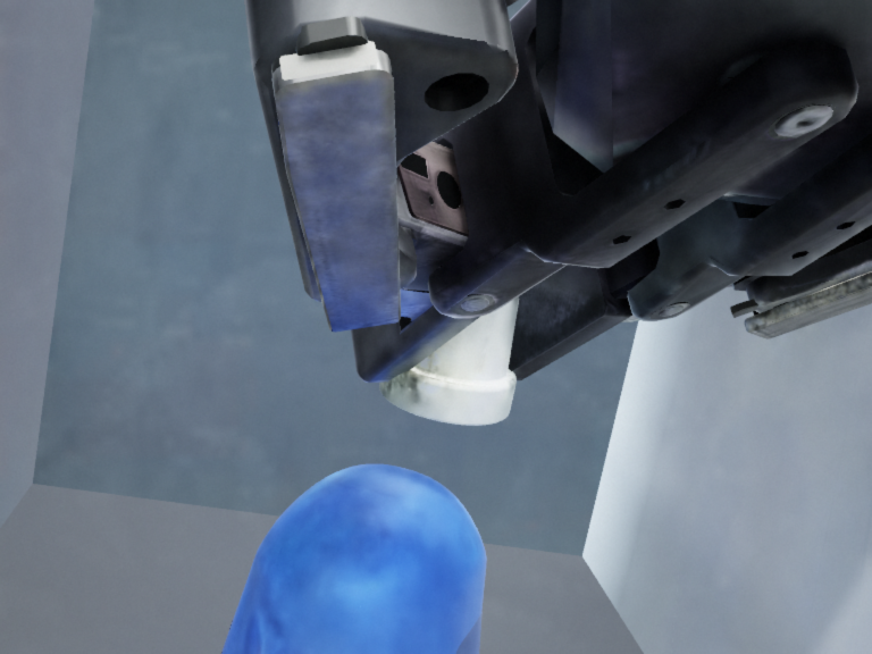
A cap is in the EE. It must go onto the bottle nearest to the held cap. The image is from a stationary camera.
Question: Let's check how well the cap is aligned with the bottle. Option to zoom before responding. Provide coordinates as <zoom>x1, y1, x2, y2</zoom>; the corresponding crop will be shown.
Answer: <zoom>250, 280, 550, 580</zoom>
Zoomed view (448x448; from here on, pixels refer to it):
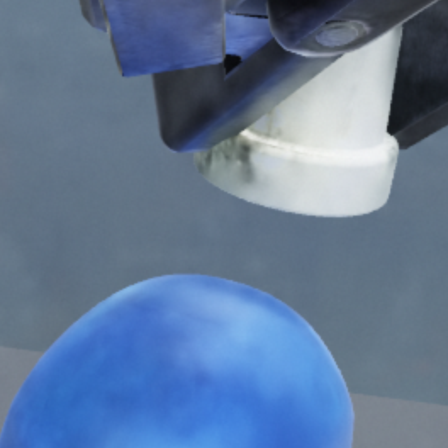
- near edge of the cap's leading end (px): [285, 212]
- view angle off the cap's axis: 71°
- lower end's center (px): [290, 178]
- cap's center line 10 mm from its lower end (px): [305, 104]
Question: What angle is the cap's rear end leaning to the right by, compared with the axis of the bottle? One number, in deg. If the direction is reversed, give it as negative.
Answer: 0
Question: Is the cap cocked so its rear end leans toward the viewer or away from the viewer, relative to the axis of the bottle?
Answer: toward
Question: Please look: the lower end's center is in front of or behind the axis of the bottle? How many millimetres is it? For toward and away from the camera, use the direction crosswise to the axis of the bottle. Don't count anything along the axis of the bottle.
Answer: 9.0 mm behind
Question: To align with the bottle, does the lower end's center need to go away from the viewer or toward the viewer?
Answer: toward
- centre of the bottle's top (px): [207, 290]
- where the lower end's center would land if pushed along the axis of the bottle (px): [270, 278]
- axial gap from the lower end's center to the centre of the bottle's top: 13.7 mm
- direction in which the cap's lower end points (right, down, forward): [-0.19, 0.95, 0.26]
